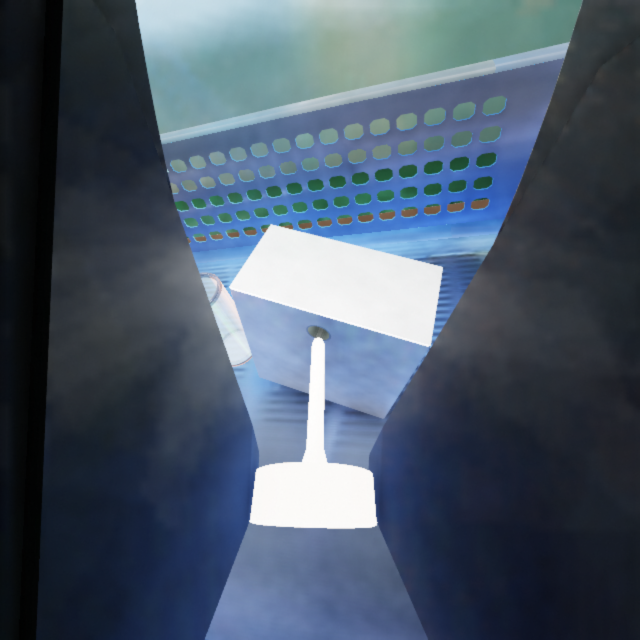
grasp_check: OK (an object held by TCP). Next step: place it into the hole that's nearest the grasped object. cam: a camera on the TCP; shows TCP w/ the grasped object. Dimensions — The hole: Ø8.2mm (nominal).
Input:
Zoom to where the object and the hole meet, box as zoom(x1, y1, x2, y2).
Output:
zoom(240, 290, 370, 420)
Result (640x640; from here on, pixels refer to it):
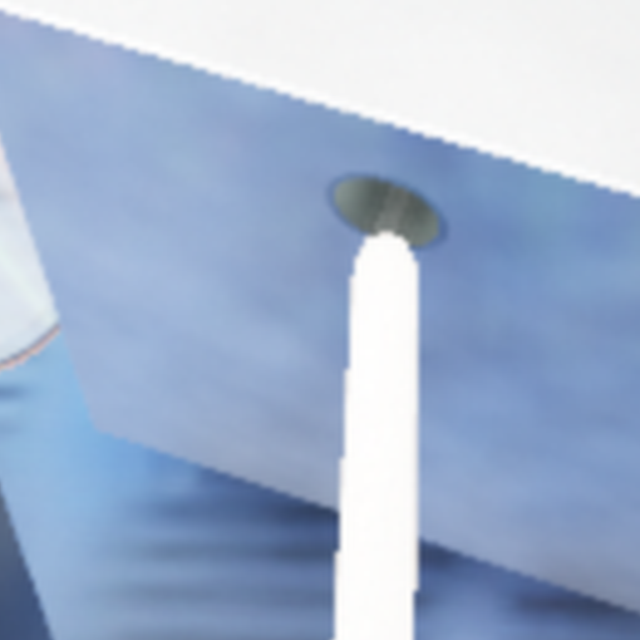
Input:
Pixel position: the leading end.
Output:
(386, 246)
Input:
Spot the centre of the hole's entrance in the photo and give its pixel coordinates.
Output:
(386, 212)
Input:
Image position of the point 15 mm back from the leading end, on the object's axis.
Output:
(380, 430)
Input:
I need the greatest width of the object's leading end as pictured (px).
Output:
57
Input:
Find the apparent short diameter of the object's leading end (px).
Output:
30
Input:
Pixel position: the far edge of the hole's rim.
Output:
(376, 238)
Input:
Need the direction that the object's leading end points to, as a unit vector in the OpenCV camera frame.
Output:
[0.02, -0.81, 0.58]
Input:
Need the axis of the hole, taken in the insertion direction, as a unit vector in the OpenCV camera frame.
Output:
[0.32, -0.78, 0.54]
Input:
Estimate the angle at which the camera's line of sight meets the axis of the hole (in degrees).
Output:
59.5
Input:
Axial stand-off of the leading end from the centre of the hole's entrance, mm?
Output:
0.7 mm
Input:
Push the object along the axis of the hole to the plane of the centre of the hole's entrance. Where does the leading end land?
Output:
(389, 238)
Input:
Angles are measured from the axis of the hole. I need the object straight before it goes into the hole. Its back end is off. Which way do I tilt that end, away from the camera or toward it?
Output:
Away from the camera.
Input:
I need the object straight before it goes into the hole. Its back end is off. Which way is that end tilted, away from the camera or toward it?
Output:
Toward the camera.
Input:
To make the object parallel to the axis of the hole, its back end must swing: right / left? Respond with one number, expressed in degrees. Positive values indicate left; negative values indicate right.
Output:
16.9
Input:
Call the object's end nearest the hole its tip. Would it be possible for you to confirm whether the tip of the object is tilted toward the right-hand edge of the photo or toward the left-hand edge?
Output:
It is tilted toward the left-hand edge.
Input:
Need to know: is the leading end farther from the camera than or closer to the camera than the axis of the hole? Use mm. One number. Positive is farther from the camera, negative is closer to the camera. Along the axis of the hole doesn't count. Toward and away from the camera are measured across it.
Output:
3.5
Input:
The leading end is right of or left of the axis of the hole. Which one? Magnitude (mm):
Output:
0.9 mm right
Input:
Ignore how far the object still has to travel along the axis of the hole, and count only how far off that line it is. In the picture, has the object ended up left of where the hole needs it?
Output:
No
